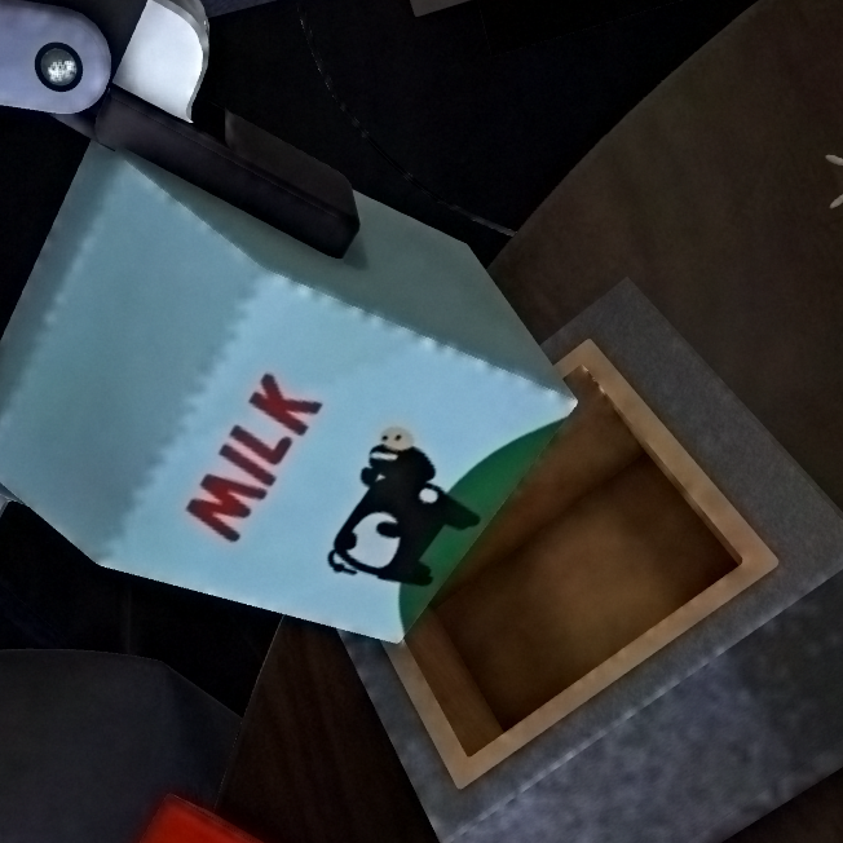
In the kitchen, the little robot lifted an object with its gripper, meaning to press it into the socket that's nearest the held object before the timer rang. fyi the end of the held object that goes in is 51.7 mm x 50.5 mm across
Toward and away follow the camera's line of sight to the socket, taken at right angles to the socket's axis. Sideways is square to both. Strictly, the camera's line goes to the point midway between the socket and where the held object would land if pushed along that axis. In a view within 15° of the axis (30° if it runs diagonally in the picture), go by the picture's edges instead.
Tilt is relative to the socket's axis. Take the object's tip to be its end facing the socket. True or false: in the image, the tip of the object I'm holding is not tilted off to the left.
True

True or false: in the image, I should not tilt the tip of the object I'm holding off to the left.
False

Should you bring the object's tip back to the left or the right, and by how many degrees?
The left, 21°

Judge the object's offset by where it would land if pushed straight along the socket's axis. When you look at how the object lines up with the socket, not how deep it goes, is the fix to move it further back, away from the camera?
No

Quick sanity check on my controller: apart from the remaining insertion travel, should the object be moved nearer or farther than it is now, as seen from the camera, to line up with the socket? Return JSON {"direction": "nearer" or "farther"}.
{"direction": "nearer"}
